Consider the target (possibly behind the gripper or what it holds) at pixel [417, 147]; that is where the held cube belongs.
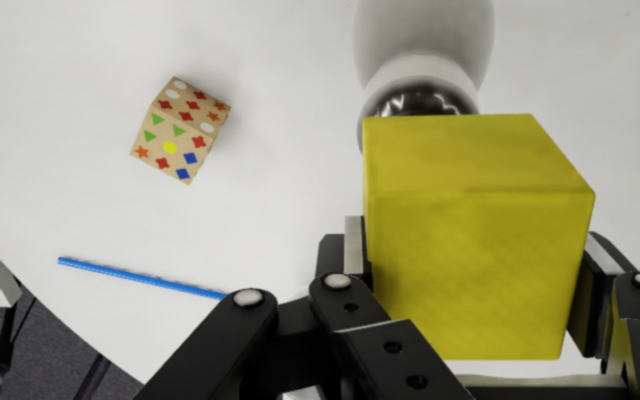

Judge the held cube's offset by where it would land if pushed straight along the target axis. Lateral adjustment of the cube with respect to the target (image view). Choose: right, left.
Left

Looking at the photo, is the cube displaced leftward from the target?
No

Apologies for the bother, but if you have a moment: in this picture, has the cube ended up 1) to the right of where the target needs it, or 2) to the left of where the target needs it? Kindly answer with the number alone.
1

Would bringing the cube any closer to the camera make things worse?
No

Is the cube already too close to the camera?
No

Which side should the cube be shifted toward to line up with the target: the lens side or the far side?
the lens side

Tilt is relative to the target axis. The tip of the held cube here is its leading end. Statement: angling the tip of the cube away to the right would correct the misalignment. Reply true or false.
true

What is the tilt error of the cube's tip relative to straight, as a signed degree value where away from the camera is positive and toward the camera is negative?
+7°
